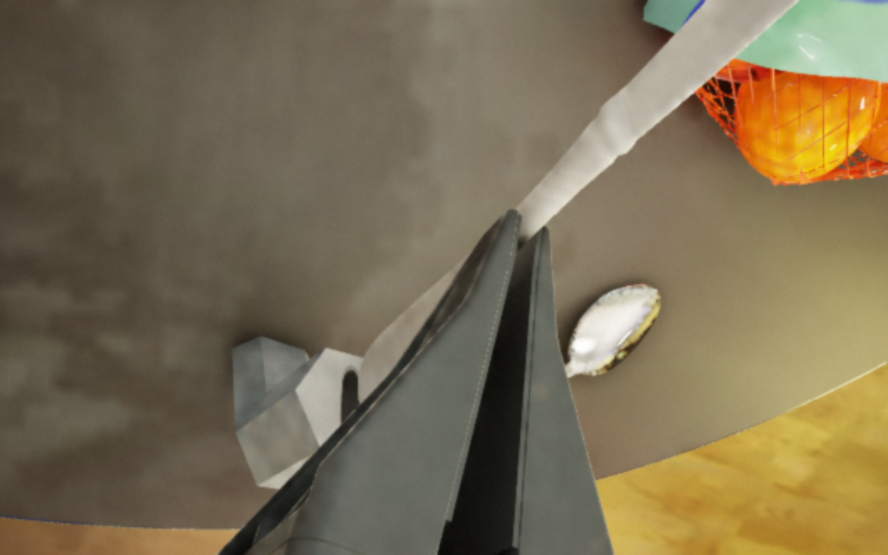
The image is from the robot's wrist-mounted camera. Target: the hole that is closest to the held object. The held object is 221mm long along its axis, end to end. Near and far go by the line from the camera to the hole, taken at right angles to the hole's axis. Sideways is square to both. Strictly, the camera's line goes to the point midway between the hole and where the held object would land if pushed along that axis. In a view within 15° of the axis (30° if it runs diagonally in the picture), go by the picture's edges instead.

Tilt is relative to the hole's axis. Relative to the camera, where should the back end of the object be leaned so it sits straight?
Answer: Away from the camera
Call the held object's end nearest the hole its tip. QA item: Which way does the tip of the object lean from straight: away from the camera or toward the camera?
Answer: The tip leans 1.8° away from the camera.
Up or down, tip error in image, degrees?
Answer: Down 8.1°
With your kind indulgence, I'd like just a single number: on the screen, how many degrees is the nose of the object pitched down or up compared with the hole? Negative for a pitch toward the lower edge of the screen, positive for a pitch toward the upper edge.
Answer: -8.1°
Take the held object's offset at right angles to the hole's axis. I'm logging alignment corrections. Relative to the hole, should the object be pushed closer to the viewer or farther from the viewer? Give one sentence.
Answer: It should be pushed farther from the viewer.
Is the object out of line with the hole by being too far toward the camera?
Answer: Yes
